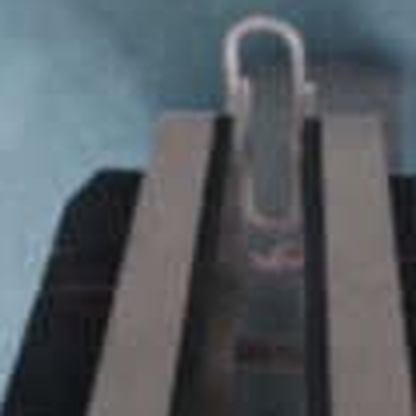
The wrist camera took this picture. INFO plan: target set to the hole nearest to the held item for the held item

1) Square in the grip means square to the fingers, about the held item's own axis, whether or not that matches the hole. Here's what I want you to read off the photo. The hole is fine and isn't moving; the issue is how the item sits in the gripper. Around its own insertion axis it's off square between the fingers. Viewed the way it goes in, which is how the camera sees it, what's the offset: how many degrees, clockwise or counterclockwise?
8 degrees clockwise
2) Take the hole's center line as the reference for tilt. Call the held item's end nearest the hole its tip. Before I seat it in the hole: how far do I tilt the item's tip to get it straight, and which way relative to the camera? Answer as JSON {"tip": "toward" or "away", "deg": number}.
{"tip": "toward", "deg": 2}
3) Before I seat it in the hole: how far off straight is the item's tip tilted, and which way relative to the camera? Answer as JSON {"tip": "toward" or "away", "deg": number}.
{"tip": "away", "deg": 2}
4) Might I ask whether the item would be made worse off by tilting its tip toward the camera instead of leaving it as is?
No
